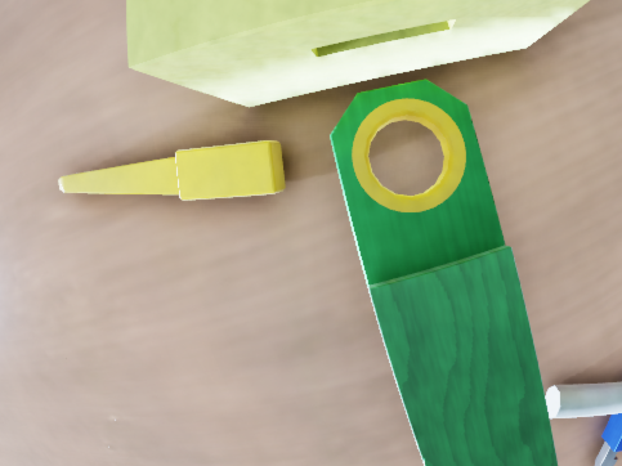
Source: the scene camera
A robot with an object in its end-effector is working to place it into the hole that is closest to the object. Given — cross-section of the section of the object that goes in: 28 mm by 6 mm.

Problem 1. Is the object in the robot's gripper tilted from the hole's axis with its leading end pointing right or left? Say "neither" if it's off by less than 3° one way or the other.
neither

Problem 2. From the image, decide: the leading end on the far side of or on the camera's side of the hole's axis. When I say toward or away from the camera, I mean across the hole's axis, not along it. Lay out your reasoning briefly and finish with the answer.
Leading end at (390, 89), hole at (384, 37)
Gap along the axis ≈ 10.2 mm
Pushed straight in, it lands at (380, 42)
Its miss has a component of 3.6 px away from the camera
Scale that way ≈ 1.3 px/mm
Offset = 3.6 / 1.3 = 2.8 mm
=> Far side

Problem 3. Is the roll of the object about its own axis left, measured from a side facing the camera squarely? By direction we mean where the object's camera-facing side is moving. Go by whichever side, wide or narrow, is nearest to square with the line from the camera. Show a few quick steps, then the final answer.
Across its leading end, its midline runs from (349, 98) to (430, 81)
Square to the camera, that would run from (350, 100) to (431, 79)
So it's rolled about 10° right
=> No

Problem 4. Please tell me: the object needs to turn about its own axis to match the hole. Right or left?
Left

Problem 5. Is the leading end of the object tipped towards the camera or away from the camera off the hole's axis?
Away

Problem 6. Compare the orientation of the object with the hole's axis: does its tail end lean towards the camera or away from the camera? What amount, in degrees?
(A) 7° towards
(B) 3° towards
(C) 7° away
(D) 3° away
A

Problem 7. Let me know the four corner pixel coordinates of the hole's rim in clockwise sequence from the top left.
(310, 49), (456, 19), (451, 29), (316, 57)

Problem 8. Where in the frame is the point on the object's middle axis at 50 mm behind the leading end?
(452, 327)

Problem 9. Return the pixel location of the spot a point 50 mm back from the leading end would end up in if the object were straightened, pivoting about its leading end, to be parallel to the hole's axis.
(442, 319)
